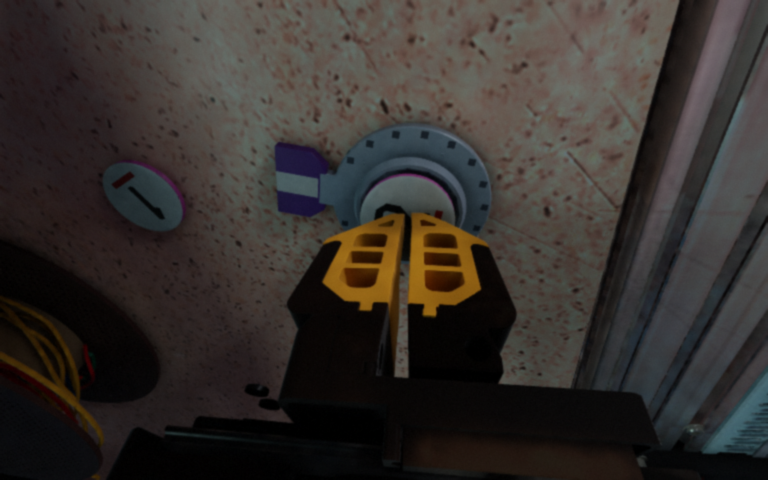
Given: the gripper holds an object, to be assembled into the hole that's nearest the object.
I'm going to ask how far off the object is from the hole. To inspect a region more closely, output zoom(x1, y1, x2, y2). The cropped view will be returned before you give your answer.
zoom(280, 130, 450, 300)
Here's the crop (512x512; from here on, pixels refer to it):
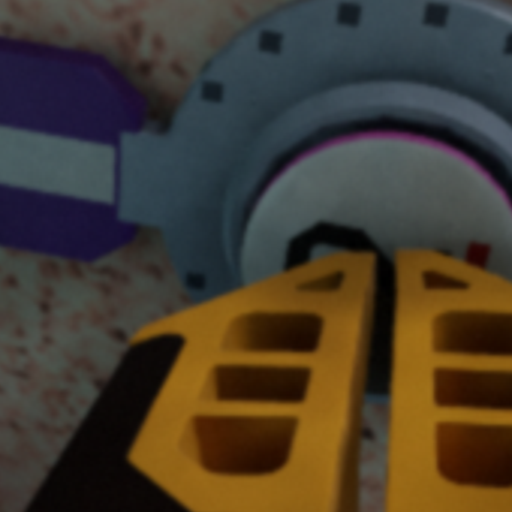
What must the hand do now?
Swing the object's rear end 7° to the far side, pivoting on its leading end. Move the object 0.5 mm to the far side. Then guide it straight in.
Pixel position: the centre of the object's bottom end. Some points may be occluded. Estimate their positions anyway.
[383, 265]
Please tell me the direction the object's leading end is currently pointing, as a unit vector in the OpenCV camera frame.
[0.11, -0.50, 0.86]
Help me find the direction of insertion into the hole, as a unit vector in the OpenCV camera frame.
[0.12, -0.60, 0.79]
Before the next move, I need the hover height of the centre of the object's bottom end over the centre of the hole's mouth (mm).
3.9
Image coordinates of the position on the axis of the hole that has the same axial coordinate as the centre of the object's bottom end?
[385, 268]
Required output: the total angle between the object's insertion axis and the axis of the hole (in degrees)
7
